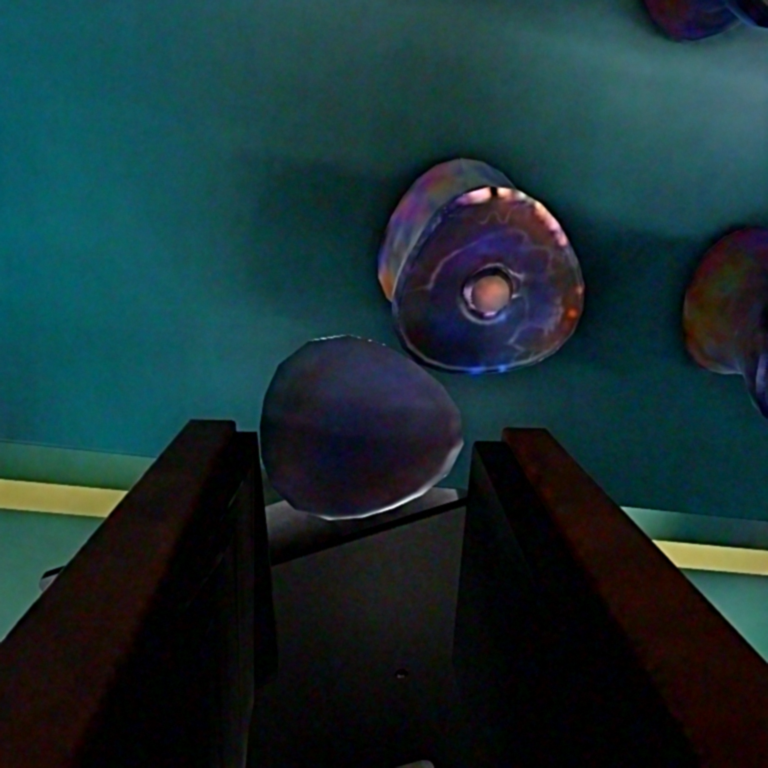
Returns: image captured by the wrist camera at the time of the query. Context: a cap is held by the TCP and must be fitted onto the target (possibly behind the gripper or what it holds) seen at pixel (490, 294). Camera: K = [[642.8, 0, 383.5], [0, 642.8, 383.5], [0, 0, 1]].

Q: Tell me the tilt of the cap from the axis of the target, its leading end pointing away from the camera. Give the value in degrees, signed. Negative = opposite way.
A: 4
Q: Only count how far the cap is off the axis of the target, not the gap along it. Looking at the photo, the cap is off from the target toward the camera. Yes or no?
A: No
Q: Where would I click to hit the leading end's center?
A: (356, 430)
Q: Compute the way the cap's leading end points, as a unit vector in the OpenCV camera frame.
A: [-0.05, -0.40, 0.91]
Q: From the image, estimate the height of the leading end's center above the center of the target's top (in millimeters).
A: 16 mm
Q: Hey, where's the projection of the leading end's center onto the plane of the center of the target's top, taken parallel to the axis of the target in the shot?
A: (351, 362)
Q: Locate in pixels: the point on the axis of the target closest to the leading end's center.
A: (527, 350)
